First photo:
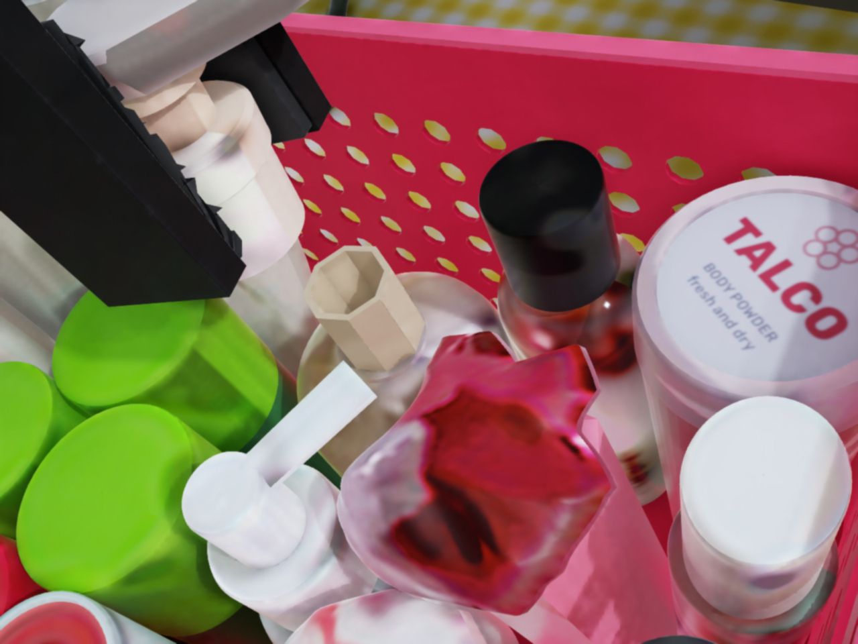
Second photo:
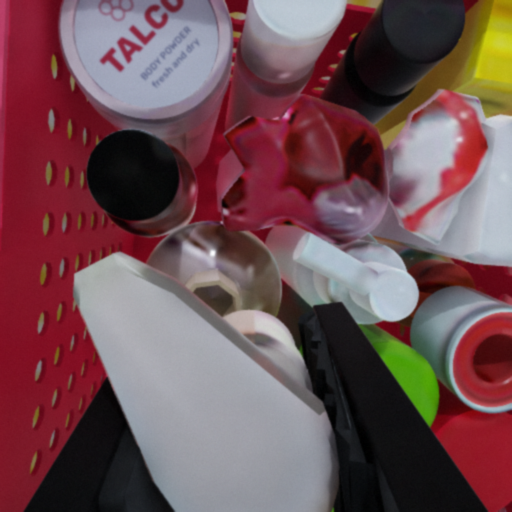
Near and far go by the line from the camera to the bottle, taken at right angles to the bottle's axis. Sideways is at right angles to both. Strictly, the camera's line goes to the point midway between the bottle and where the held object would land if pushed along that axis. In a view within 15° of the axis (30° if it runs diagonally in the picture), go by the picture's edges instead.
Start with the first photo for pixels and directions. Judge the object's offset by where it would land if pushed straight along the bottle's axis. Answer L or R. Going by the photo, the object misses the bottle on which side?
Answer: L

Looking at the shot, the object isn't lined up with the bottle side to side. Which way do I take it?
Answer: Right

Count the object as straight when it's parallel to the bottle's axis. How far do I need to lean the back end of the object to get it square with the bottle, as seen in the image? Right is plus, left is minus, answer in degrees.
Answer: -3°

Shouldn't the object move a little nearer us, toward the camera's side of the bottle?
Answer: No

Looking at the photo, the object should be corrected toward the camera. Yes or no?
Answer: No

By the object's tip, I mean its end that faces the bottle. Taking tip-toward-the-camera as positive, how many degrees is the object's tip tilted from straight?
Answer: 4 degrees

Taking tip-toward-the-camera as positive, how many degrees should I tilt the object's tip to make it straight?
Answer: -4 degrees

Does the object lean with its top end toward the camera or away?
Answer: away
